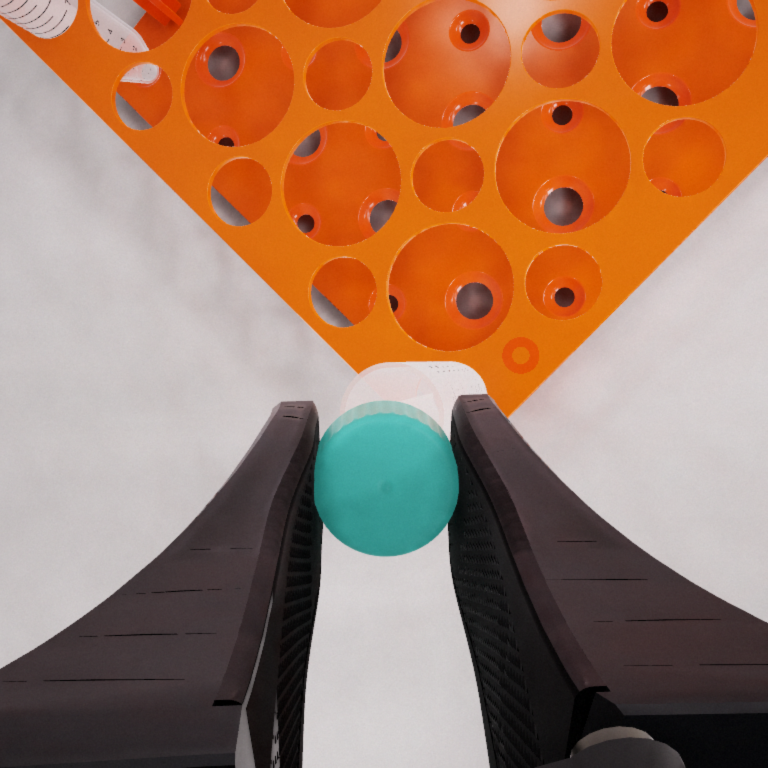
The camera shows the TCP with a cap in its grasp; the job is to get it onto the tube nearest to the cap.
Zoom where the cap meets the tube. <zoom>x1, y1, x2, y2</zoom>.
<zoom>210, 260, 560, 610</zoom>
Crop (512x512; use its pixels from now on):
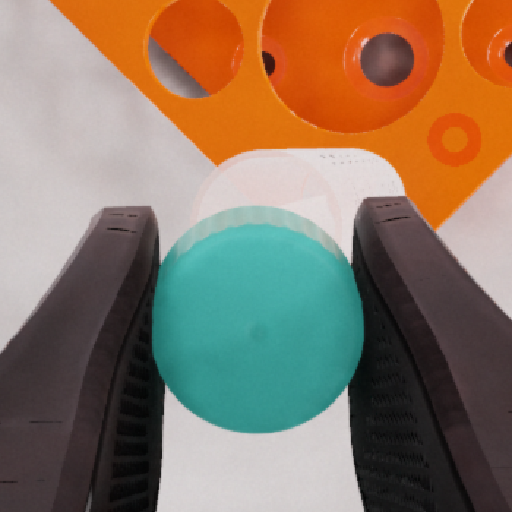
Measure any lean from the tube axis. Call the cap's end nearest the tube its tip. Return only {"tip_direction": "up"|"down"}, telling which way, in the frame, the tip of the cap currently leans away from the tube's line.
{"tip_direction": "up"}
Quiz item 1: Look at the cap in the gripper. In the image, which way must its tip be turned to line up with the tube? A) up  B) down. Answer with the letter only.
B
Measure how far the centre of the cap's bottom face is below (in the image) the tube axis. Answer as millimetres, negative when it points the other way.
7.7
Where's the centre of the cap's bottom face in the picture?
(255, 307)
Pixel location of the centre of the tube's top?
(264, 227)
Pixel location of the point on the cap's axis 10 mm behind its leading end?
(257, 331)
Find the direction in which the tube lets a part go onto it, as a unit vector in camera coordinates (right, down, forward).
[0.23, -0.04, 0.97]
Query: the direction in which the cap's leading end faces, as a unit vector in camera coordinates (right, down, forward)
[-0.02, -0.11, 0.99]
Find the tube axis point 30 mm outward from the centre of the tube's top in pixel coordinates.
(183, 257)
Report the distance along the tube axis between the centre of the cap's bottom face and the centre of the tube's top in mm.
Can't tell exactly when looking along the axis: probably 1 to 15 mm. A side view would settle it.
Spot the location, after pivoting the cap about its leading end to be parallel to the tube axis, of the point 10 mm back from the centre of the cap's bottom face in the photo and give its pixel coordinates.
(230, 323)
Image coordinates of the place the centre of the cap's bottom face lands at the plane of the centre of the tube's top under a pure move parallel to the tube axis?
(268, 299)
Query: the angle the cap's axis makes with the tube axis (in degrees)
15
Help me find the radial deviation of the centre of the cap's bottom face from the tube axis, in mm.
7.7
